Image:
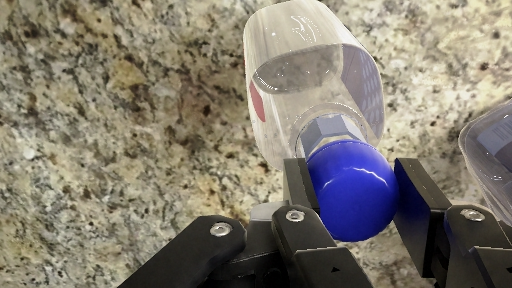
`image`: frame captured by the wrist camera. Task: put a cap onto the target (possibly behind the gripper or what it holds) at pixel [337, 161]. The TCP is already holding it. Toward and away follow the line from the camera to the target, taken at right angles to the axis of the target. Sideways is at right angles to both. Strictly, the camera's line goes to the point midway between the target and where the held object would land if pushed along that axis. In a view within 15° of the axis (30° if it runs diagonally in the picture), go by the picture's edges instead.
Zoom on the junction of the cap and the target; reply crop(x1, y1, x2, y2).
crop(240, 50, 440, 250)
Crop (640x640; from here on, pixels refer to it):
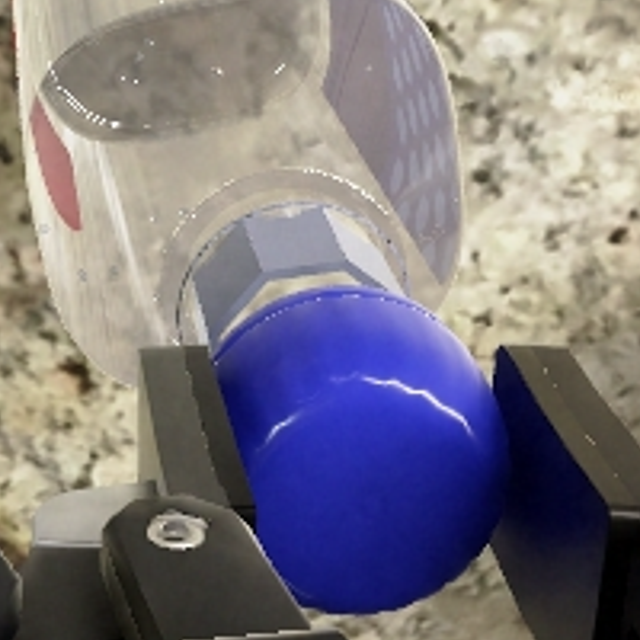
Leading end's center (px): [330, 410]
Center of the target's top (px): [311, 356]
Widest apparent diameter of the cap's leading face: 287 px
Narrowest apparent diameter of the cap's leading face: 248 px
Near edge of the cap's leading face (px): [283, 290]
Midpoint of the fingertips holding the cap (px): [341, 437]
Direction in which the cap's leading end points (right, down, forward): [-0.02, -0.40, 0.92]
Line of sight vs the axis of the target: 30 degrees
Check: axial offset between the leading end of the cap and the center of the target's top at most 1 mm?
No
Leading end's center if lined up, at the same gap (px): [347, 447]
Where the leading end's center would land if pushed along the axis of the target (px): [296, 322]
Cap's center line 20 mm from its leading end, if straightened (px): [369, 510]
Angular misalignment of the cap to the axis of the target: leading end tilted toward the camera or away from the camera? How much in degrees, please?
Away, 2 degrees
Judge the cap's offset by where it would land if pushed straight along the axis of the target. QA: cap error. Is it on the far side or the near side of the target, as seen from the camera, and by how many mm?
Near side, 5.2 mm
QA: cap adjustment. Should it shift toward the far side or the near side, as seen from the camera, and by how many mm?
Far side, 5.2 mm
